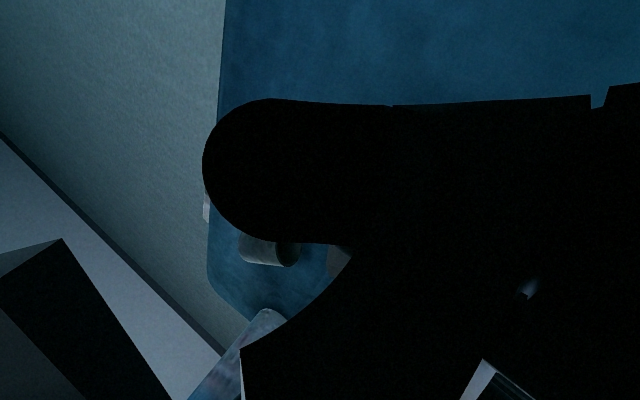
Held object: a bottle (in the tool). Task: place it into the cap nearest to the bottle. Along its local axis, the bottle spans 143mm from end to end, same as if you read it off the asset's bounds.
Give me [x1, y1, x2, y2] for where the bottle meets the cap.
[240, 190, 350, 300]
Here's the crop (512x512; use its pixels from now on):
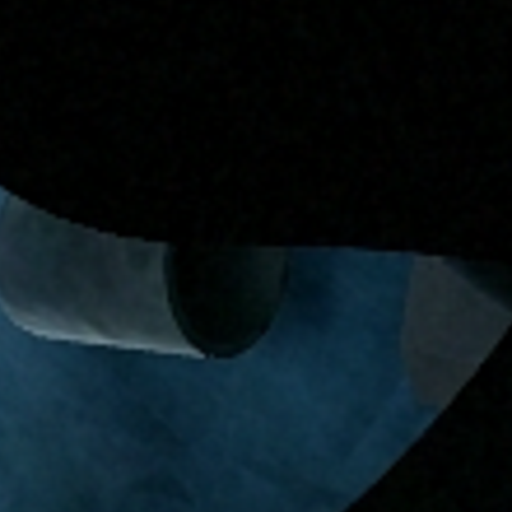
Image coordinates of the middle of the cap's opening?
(234, 252)
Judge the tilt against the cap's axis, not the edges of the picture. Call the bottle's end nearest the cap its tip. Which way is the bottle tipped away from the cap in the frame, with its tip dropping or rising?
rising
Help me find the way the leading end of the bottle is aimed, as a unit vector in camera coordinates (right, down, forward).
[-0.86, -0.06, 0.51]
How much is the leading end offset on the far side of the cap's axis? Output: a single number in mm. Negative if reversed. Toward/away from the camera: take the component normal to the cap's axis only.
-0.3
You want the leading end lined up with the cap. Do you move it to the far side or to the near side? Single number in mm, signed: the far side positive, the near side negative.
+0.3
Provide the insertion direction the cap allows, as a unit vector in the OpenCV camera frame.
[-0.87, 0.07, 0.49]
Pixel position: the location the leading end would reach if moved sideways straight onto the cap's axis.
(449, 264)
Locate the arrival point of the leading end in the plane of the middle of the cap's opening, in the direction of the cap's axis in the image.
(229, 288)
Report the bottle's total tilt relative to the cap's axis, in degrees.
7°
